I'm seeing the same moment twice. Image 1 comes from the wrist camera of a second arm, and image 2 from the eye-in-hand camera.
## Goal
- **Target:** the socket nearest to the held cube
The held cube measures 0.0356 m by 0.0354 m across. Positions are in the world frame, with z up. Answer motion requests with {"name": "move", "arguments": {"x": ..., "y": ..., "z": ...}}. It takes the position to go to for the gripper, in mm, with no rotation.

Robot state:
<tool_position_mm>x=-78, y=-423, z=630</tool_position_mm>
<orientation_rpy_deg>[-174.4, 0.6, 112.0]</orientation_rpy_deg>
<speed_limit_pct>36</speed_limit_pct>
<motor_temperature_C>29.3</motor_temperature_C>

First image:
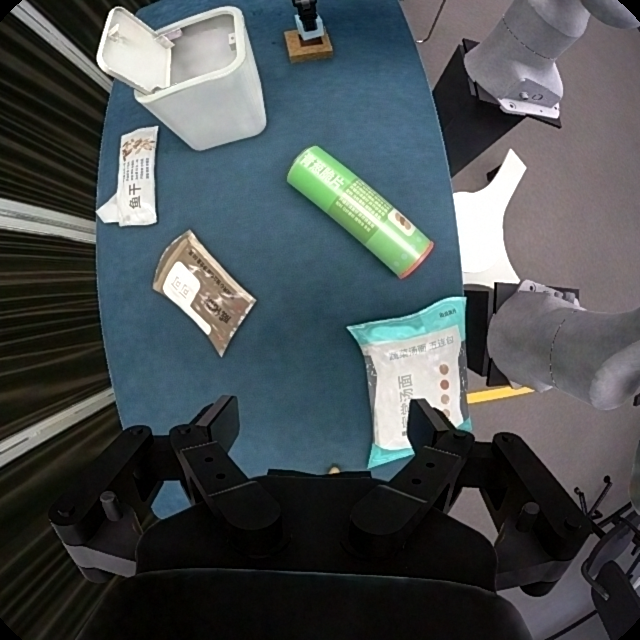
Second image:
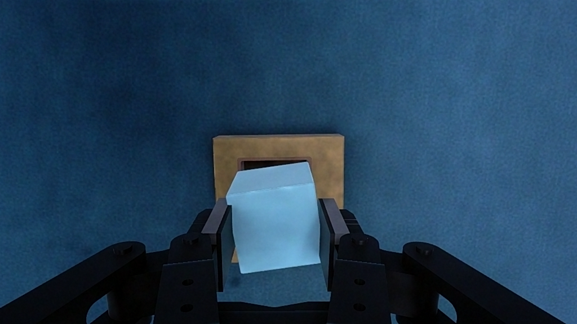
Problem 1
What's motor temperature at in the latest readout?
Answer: 29.3 C
